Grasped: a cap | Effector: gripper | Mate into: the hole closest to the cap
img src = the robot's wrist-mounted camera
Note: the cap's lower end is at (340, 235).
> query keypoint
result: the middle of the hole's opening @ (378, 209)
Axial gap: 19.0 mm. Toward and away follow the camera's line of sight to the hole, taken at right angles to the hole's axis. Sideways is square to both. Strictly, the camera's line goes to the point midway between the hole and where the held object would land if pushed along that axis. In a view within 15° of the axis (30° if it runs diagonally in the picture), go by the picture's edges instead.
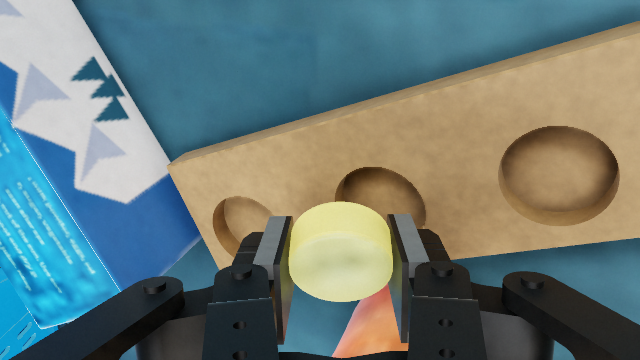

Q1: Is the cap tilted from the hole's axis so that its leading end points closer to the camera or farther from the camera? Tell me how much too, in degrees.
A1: closer, 3°
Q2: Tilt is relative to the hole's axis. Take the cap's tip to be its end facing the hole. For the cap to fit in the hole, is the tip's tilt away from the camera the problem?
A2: No
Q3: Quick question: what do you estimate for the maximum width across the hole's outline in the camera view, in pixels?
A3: 96 px
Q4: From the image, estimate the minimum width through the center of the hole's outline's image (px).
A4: 78 px
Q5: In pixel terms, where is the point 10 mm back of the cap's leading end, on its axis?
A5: (340, 261)
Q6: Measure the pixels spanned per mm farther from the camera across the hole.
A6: 2.6
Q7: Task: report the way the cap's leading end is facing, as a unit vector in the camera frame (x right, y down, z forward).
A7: [0.03, -0.65, 0.76]
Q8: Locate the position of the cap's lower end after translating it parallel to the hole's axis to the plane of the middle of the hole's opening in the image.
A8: (361, 204)
